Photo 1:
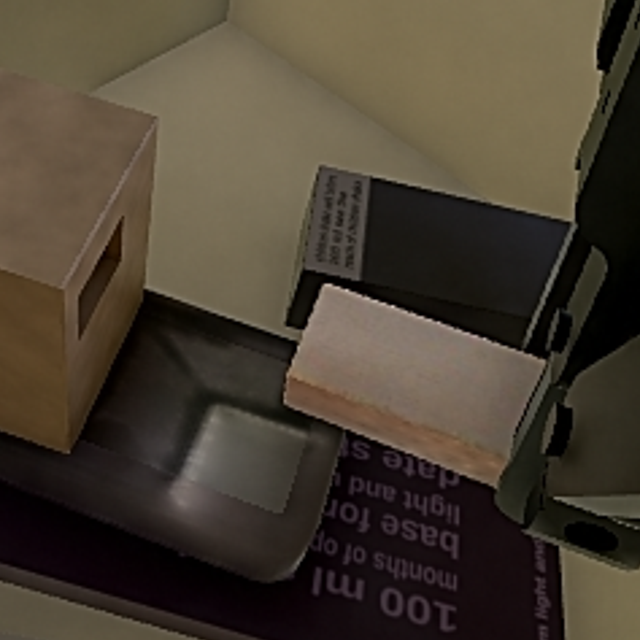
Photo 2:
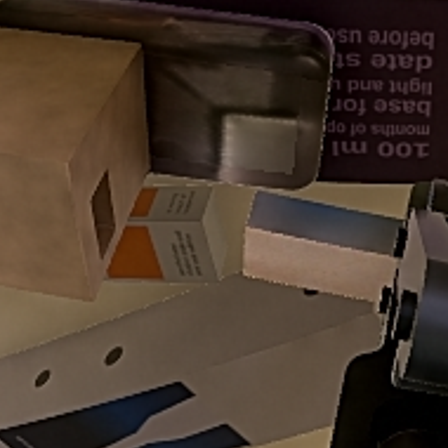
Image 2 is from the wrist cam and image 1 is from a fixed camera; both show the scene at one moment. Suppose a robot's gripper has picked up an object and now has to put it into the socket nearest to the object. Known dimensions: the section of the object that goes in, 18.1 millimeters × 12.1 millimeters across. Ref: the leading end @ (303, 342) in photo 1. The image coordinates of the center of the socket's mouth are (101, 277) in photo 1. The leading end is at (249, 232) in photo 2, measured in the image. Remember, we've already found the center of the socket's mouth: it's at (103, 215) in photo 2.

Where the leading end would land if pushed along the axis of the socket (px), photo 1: (101, 275)
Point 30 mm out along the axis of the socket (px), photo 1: (270, 333)
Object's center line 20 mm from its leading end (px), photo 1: (422, 388)

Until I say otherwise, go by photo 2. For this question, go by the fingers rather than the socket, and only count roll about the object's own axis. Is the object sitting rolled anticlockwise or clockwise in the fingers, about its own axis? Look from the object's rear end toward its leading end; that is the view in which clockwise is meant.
Anticlockwise
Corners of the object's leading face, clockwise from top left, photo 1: (324, 280), (318, 314), (282, 405), (286, 375)

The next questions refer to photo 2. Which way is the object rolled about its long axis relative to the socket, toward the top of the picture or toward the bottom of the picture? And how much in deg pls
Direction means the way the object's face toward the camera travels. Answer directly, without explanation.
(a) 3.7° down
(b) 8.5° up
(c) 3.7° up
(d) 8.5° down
d

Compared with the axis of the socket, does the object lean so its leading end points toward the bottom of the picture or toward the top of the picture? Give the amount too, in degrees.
6.7° up

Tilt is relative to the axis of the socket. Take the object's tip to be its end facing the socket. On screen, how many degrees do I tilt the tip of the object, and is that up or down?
6.7°, down
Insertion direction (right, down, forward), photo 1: [-0.95, -0.30, 0.12]
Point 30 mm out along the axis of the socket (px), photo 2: (225, 230)
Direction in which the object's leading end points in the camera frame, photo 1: [-0.92, -0.31, 0.23]
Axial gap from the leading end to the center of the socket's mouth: 35.6 mm
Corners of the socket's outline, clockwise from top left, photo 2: (107, 167), (116, 228), (101, 262), (90, 200)
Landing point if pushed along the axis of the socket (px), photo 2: (103, 214)
